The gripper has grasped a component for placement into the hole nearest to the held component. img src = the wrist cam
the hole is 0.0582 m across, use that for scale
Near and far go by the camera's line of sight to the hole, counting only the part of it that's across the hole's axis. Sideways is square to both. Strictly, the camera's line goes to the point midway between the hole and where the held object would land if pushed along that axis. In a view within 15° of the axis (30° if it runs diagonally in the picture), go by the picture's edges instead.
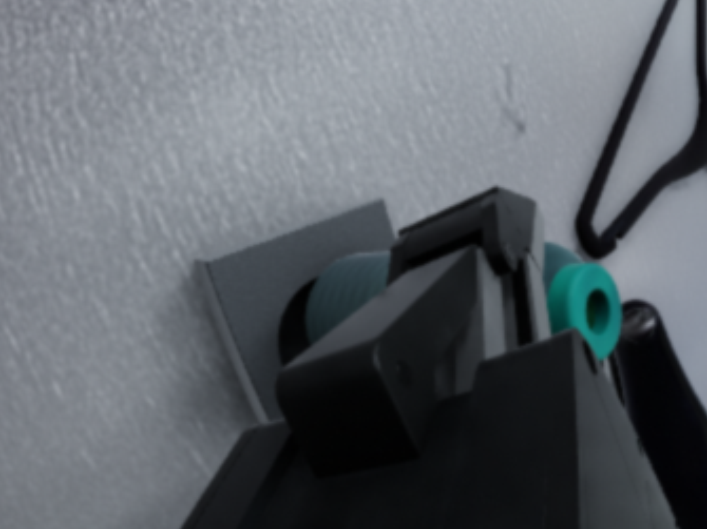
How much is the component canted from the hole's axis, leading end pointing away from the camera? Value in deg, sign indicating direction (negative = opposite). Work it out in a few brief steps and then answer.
Leading end at (362, 320)
50 mm back along its center line: (442, 319)
If it were straight, that would be at (425, 334)
The difference has a component of 13.2 px farther from the camera
At about 2.5 px/mm, that's 13.2 / 2.5 = 5.3 mm
Its tail end leans asin(5.3 / 50) = 6° that way, so its leading end points closer to the camera
Answer: -6

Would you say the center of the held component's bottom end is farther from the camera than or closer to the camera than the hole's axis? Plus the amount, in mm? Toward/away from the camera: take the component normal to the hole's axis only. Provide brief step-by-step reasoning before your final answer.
Leading end at (362, 320), hole at (343, 339)
Gap along the axis ≈ 10.1 mm
Pushed straight in, it lands at (352, 317)
Its miss has a component of 3.2 px farther from the camera
Scale that way ≈ 2.12 px/mm
Offset = 3.2 / 2.12 = 1.5 mm
Answer: farther, 1.5 mm

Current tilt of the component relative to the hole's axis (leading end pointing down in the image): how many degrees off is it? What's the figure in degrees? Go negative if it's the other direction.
+8

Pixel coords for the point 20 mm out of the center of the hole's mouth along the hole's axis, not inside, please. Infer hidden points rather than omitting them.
(362, 345)
